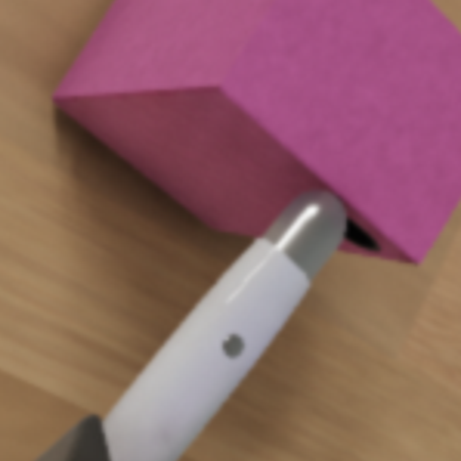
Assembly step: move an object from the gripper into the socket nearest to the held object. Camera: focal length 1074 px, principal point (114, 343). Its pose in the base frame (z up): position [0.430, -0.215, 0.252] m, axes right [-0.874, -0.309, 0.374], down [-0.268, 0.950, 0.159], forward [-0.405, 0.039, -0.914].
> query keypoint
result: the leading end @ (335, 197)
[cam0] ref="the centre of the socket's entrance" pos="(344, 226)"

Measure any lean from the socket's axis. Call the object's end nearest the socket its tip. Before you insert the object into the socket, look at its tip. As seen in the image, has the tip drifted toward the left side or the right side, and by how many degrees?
The right side, 7 degrees

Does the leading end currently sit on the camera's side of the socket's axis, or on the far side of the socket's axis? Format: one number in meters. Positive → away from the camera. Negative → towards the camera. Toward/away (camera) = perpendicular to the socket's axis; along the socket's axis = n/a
-0.018

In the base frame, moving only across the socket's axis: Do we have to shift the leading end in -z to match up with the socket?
yes

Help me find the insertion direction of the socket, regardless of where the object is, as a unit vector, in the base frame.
[-0.27, -0.96, 0.00]

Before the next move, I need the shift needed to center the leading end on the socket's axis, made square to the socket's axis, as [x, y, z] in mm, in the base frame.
[-12.4, 3.5, -13.7]
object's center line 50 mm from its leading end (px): (162, 412)
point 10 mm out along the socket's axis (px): (317, 268)
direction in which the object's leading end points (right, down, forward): [0.63, -0.77, 0.10]
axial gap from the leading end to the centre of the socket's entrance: 0.001 m
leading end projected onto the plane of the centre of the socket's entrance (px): (339, 191)
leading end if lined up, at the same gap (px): (340, 232)
